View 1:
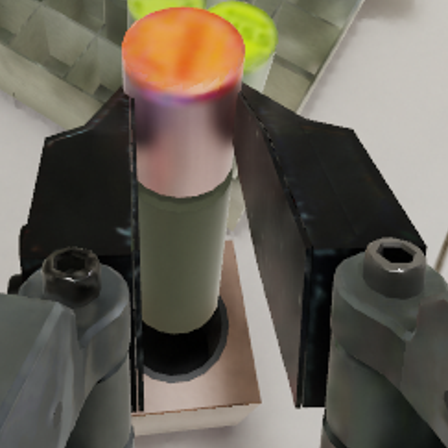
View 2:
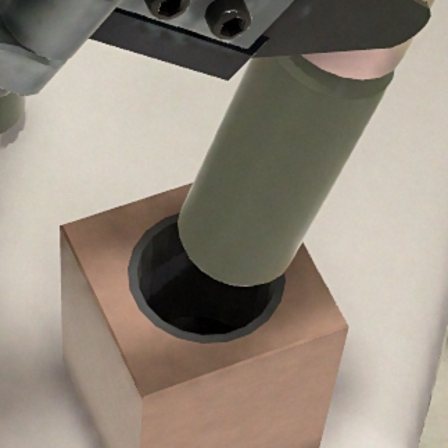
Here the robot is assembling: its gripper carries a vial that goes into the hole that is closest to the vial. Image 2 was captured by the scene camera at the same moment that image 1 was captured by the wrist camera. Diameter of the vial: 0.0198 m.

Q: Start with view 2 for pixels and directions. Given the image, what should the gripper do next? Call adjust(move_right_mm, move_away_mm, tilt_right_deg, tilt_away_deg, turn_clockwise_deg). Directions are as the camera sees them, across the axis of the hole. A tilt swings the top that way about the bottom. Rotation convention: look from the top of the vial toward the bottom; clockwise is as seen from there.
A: adjust(-3.6, -1.4, -13, -8, 0)
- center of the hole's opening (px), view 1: (172, 322)
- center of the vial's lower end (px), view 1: (174, 296)
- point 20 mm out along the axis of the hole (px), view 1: (176, 301)
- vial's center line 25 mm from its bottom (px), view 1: (176, 234)
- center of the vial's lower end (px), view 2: (232, 243)
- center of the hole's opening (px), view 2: (206, 274)
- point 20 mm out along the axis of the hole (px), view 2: (214, 207)
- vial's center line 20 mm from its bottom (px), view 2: (271, 165)
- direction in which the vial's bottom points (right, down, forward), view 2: [-0.33, 0.55, 0.77]
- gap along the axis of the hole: 8.3 mm
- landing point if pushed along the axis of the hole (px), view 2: (228, 270)
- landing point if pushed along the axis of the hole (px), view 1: (172, 305)
